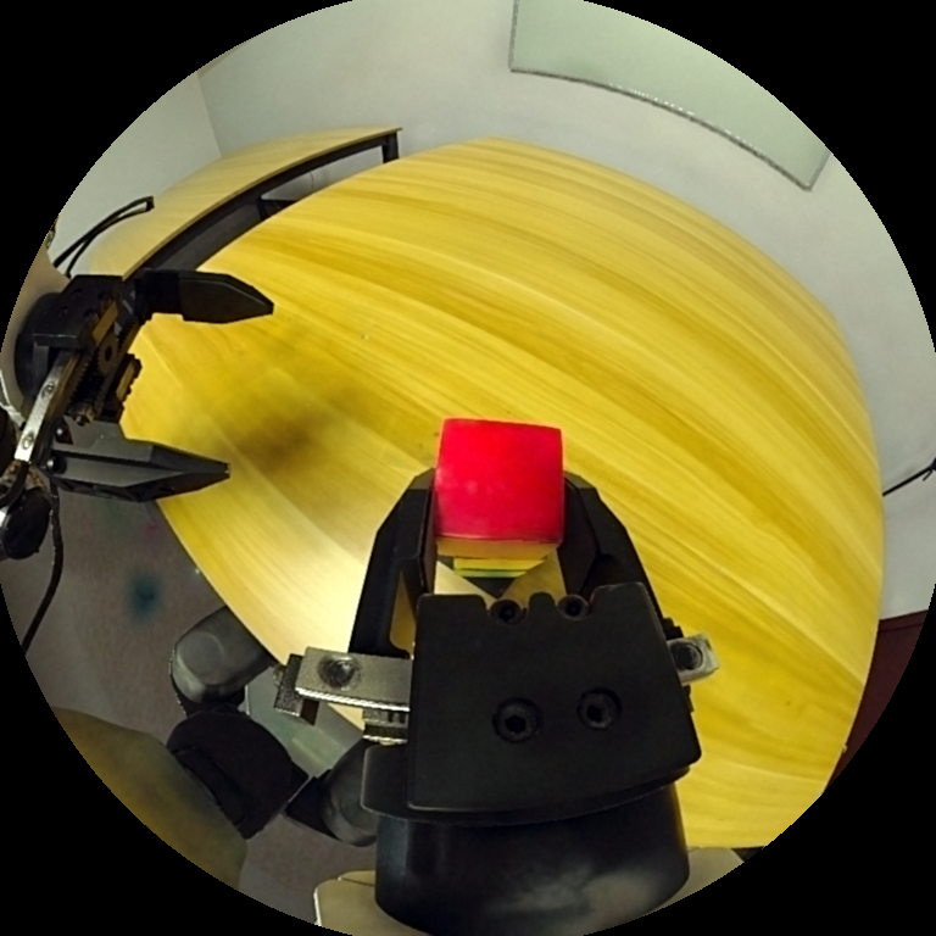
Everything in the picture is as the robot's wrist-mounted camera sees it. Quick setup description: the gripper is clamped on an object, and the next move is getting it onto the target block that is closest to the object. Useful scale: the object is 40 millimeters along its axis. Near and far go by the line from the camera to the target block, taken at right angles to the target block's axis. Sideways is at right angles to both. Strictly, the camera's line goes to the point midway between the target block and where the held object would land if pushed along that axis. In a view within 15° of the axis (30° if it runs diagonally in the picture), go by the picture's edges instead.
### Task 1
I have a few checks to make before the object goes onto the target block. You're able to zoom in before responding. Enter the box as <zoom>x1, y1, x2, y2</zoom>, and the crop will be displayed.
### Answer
<zoom>370, 410, 610, 650</zoom>
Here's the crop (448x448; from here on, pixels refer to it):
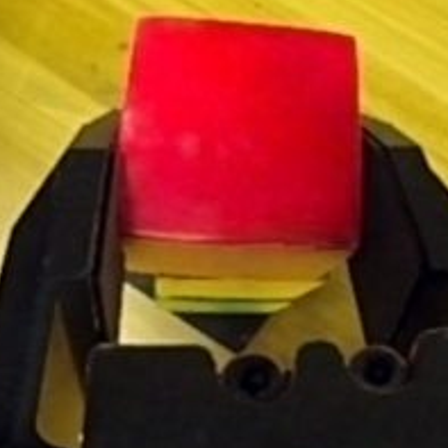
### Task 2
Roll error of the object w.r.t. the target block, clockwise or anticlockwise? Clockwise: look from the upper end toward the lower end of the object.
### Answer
Clockwise
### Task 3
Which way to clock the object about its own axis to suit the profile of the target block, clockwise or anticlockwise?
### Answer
Anticlockwise
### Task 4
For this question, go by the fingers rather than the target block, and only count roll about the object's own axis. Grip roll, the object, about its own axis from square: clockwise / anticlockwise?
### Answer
Clockwise
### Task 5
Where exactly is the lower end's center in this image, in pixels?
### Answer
(225,190)
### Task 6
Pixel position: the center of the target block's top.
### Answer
(245,197)
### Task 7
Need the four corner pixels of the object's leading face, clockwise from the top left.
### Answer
(145,101), (314,116), (309,285), (125,270)
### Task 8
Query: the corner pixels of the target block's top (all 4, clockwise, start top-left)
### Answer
(160,114), (324,119), (332,282), (155,281)
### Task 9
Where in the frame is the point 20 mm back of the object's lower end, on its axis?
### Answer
(234,163)
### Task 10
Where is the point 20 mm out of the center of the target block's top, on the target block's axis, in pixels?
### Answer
(258,170)
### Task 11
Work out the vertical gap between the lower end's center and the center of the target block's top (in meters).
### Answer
0.002 m
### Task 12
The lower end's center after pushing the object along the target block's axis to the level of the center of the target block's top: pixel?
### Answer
(224,193)
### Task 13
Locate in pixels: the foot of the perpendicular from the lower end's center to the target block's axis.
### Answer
(246,195)
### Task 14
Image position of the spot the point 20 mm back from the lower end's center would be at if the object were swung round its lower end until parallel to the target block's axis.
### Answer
(236,163)
